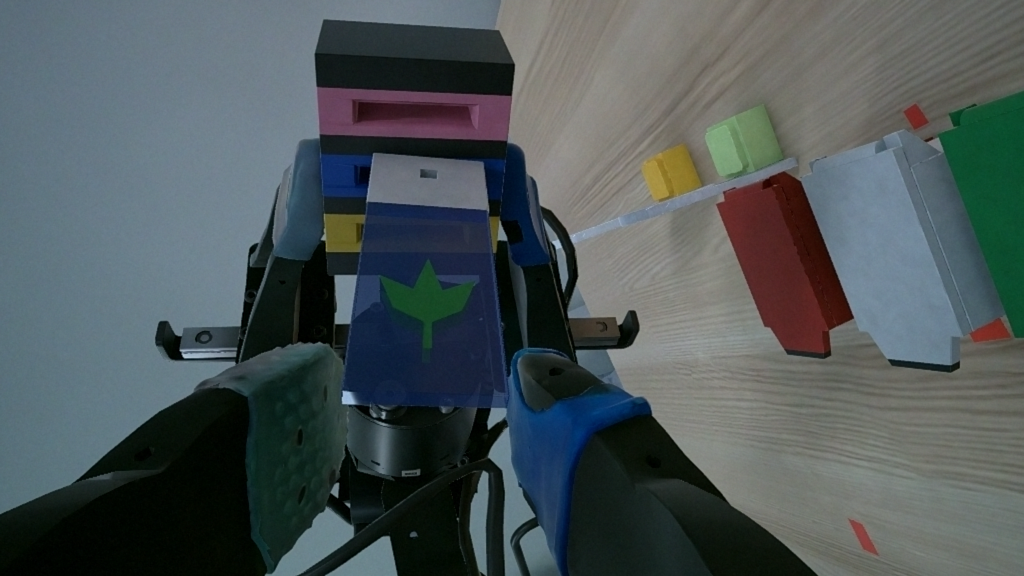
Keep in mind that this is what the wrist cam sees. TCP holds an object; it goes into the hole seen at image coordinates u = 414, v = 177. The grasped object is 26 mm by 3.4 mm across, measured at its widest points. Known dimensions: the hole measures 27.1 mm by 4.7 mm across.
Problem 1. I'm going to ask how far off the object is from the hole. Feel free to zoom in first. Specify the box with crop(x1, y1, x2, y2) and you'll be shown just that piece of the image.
crop(290, 90, 700, 500)
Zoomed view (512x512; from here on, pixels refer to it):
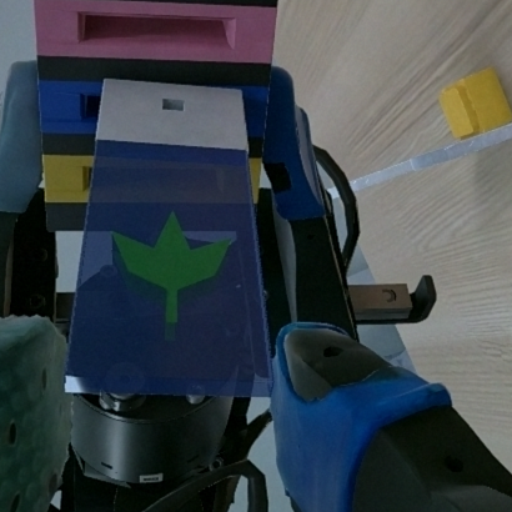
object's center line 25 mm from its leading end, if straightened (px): [180, 155]
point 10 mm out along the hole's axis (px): [157, 133]
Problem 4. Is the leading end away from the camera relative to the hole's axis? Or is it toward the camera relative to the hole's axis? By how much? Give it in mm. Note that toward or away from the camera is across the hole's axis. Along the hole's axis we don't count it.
4 mm toward
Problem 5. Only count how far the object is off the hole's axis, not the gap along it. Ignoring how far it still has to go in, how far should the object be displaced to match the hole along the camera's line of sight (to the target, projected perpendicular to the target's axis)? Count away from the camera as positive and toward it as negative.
+4 mm
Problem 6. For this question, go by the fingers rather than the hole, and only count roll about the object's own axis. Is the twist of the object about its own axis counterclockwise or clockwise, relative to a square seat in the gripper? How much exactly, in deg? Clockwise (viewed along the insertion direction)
7 degrees clockwise
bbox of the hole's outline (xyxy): [84, 96, 226, 123]
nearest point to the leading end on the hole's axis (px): [156, 112]
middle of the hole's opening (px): [156, 109]
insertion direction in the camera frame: [-0.14, -0.58, 0.80]
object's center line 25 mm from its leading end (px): [172, 162]
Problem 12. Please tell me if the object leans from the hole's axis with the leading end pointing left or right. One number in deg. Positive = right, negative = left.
3
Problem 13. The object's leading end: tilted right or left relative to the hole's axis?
right
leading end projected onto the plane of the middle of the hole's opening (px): [172, 87]
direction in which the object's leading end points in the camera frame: [-0.09, -0.62, 0.78]
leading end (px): [173, 91]
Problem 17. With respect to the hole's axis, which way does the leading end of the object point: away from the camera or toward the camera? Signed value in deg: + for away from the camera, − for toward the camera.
-3
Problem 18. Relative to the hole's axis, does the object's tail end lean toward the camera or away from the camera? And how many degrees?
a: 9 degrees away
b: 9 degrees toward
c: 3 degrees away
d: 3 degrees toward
c
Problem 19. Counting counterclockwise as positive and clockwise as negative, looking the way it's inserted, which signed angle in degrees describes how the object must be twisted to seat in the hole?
2°
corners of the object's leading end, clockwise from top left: [104, 77], [241, 88], [239, 104], [103, 93]
